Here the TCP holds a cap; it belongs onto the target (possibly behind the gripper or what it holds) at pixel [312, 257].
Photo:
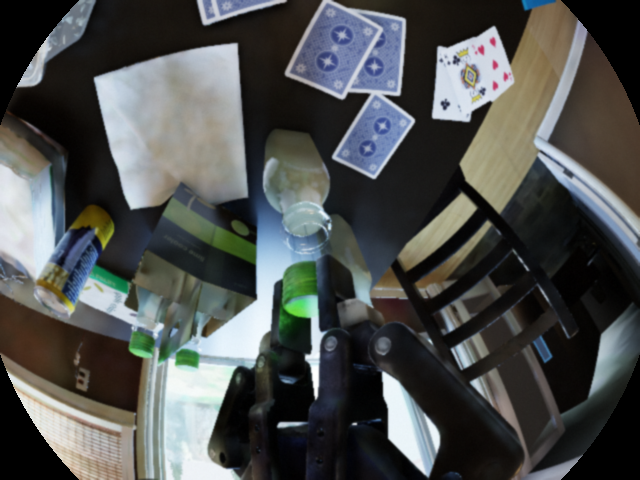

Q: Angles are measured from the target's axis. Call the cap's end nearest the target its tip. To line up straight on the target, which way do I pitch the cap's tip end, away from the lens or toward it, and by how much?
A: Away from the lens, 3°
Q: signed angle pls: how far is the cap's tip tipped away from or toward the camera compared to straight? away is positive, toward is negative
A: -3°
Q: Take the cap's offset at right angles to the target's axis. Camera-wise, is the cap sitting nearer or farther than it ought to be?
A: farther
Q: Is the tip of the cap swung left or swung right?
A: It's swung right.
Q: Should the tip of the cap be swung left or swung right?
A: It should be swung left.
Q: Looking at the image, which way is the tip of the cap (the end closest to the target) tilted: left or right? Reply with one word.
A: right
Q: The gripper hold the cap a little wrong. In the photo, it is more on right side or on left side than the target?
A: Left side
